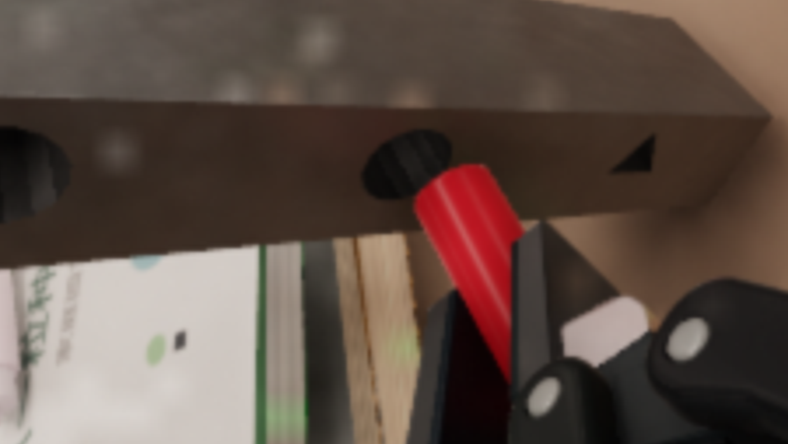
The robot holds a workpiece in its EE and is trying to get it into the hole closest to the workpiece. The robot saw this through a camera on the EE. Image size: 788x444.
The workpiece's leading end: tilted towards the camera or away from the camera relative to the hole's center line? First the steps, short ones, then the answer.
If it were straight, the workpiece would be seen about 53° from end-on
It's seen about 65° from end-on
Its rear end leans 65 - 53 = 12° away from the camera, so its leading end points towards the camera
So: Towards
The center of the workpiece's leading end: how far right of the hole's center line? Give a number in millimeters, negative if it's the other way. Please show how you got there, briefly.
Leading end at (450, 186), hole at (407, 165)
Gap along the axis ≈ 6.5 mm
Pushed straight in, it lands at (435, 162)
Its miss has a component of 25.5 px right
Scale that way ≈ 5.55 px/mm
Offset = 25.5 / 5.55 = 4.6 mm
So: 4.6
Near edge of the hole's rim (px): (390, 138)
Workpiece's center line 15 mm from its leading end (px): (488, 255)
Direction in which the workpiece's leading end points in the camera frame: [-0.50, -0.77, 0.40]
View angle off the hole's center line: 50°
